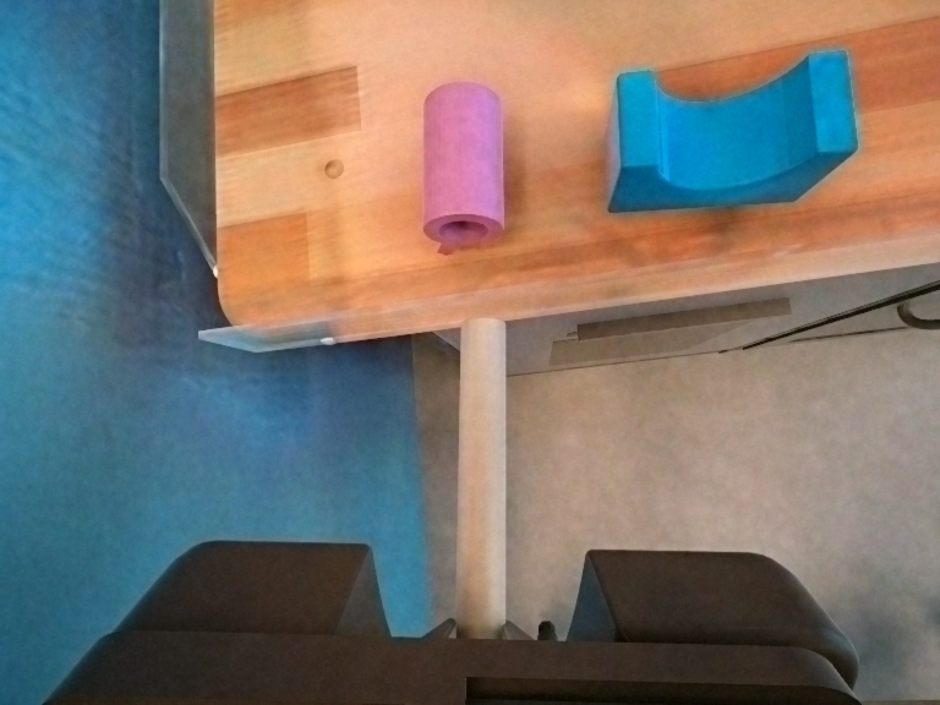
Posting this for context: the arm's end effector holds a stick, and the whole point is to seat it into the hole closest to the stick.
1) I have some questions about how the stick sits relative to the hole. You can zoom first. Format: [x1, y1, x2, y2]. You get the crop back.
[270, 120, 620, 470]
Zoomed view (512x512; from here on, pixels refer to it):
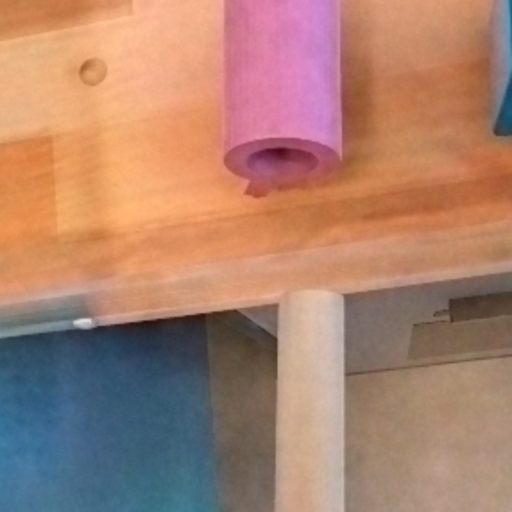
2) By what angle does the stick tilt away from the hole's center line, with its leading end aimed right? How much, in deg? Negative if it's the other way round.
+1
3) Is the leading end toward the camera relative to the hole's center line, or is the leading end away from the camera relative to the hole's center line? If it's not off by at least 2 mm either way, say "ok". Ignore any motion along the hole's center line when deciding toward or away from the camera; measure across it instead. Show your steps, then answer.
Leading end at (311, 296), hole at (282, 162)
Gap along the axis ≈ 28.1 mm
Pushed straight in, it lands at (310, 179)
Its miss has a component of 17.1 px away from the camera
Scale that way ≈ 1.68 px/mm
Offset = 17.1 / 1.68 = 10.2 mm
So: Away
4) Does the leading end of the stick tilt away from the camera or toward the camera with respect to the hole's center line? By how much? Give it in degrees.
Away, 3 degrees
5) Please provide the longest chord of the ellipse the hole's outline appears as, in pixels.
73 px
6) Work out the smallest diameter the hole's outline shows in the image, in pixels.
29 px
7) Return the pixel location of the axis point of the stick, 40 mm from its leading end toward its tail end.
(308, 474)
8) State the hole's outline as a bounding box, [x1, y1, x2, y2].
[245, 147, 318, 176]
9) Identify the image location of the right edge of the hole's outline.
(318, 162)
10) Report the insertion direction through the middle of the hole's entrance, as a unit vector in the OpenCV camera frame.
[-0.01, -0.99, 0.13]
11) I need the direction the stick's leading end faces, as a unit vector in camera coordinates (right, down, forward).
[0.02, -0.98, 0.18]
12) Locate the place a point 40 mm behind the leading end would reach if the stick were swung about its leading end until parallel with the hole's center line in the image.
(313, 473)
